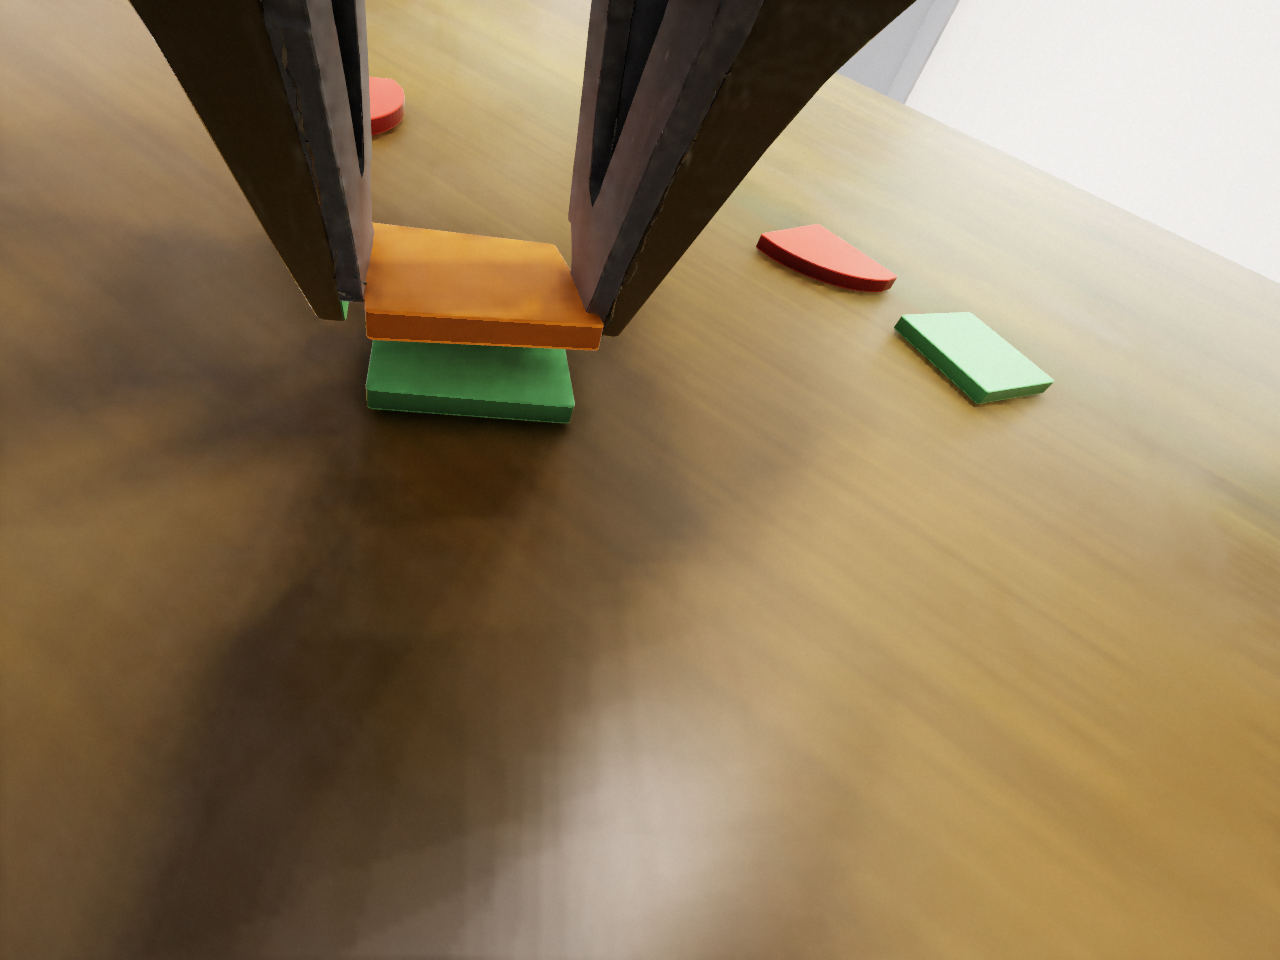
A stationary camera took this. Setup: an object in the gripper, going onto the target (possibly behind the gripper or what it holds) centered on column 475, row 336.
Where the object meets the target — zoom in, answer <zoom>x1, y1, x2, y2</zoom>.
<zoom>220, 130, 660, 570</zoom>
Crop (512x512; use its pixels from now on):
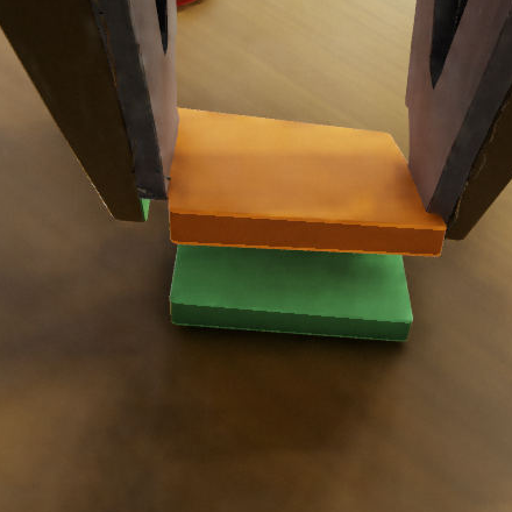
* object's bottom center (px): [298, 194]
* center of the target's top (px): [296, 240]
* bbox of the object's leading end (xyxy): [167, 136, 442, 257]
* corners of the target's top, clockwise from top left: [189, 166], [392, 195], [415, 321], [167, 300]
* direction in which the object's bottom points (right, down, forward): [-0.23, 0.76, 0.61]
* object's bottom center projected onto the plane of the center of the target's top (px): [292, 254]

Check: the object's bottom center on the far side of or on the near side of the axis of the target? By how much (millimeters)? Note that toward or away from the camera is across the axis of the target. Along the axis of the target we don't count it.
3 mm to the near side

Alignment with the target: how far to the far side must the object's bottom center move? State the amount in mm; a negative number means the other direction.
3

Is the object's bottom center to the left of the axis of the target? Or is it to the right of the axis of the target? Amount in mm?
0 mm

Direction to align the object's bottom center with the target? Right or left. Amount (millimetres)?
0 mm

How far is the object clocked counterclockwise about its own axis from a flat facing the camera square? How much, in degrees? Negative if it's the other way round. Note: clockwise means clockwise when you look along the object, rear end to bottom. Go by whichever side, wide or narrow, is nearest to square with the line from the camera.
9.2

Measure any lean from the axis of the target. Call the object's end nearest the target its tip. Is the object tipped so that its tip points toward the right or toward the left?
Its tip points toward the right.

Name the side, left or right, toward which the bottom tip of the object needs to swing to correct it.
left

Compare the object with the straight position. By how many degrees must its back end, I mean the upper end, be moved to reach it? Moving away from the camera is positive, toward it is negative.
-8.3°

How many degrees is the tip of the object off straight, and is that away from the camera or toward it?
8.3°, toward the camera

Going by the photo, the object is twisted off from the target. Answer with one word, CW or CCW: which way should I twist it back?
CW

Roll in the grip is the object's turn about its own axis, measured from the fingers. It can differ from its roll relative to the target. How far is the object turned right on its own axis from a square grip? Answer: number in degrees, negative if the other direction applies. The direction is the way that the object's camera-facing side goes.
4.9
